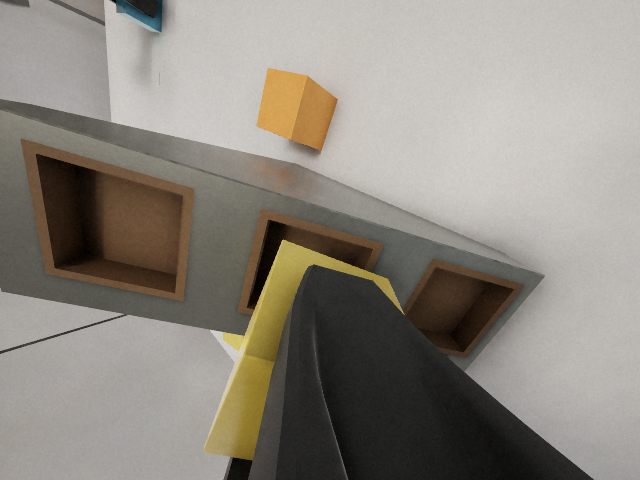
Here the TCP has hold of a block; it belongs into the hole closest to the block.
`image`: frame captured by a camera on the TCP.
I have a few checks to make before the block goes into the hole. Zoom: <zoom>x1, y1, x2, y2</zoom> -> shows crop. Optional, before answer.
<zoom>200, 160, 420, 380</zoom>
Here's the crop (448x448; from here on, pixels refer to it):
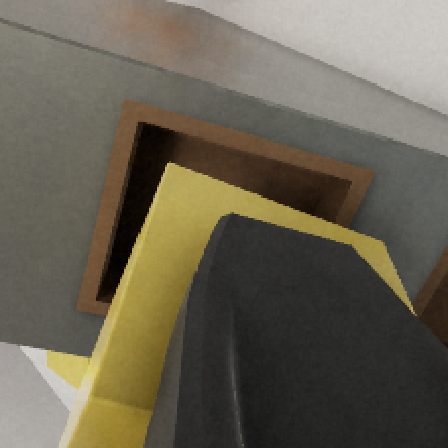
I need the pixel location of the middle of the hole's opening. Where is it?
[218, 243]
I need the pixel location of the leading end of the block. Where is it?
[235, 284]
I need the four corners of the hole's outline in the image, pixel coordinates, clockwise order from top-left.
[138, 120], [353, 181], [280, 339], [94, 301]
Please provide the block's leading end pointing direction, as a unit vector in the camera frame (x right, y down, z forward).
[0.00, -0.46, 0.89]
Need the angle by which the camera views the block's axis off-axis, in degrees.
44°
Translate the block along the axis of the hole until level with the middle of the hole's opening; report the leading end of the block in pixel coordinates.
[232, 245]
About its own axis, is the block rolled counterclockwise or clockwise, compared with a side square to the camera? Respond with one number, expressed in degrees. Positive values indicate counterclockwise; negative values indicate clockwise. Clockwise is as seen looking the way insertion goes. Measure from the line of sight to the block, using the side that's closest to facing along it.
-22
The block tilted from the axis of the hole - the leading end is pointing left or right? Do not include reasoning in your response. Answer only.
right
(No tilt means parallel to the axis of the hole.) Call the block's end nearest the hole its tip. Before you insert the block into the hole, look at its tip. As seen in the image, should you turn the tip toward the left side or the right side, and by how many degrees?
The left side, 3 degrees
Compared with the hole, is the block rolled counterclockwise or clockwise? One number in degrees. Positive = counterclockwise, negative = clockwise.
-5
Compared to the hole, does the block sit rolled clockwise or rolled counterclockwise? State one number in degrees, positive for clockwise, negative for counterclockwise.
5
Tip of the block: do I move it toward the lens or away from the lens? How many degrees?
Away from the lens, 4°
